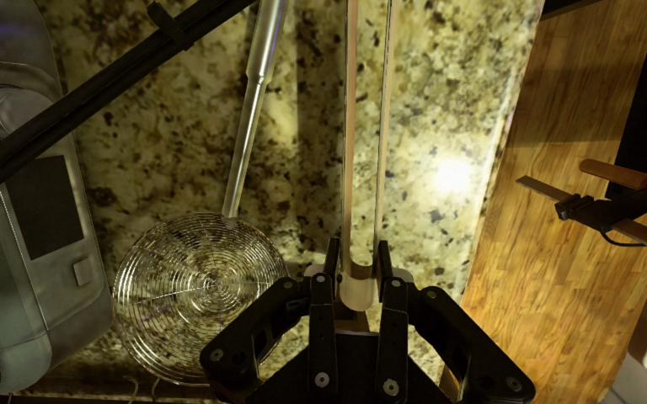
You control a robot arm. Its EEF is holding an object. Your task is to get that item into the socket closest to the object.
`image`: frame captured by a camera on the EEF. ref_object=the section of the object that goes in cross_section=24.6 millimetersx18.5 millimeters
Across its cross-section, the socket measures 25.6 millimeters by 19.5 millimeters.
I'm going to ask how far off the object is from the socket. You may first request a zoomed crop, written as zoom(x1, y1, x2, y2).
zoom(270, 180, 450, 360)
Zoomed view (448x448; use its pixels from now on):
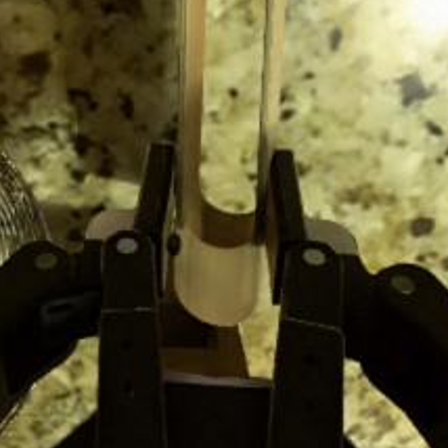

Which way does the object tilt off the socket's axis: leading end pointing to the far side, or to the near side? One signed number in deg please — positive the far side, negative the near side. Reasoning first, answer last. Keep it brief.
Leading end at (220, 305)
50 mm back along its center line: (227, 155)
If it were straight, that would be at (239, 157)
The difference has a component of 0.3 px to the far side
At about 1.72 px/mm, that's 0.3 / 1.72 = 0.2 mm
Its rear end leans asin(0.2 / 50) = 0° that way
=> 0

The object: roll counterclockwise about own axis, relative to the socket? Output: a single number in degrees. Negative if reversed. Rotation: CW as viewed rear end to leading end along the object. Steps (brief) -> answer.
Across its leading end, its midline runs from (201, 301) to (240, 309)
Matched to the socket, that would run from (200, 305) to (240, 304)
So it's rolled about 20° clockwise
=> -20

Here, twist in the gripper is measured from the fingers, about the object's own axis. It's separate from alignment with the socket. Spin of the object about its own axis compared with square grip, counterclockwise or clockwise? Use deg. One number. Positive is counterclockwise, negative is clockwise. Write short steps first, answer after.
Across its leading end, its midline runs from (201, 301) to (240, 309)
Square in the fingers, that would run from (200, 303) to (240, 306)
So it's rolled about 12° clockwise
=> -12

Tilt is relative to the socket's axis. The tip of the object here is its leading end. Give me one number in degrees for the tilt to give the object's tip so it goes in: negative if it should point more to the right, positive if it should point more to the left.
+4°

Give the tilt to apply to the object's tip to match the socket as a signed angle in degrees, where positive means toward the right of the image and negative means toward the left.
-4°

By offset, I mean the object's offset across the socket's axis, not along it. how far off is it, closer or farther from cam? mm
closer, 3.9 mm
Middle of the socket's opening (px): (175, 324)
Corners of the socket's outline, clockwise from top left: (133, 302), (211, 304), (219, 349), (134, 346)
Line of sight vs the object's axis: 51 deg
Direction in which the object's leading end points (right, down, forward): [0.00, 0.94, 0.34]
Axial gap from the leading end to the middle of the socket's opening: 13.3 mm
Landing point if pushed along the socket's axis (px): (216, 340)
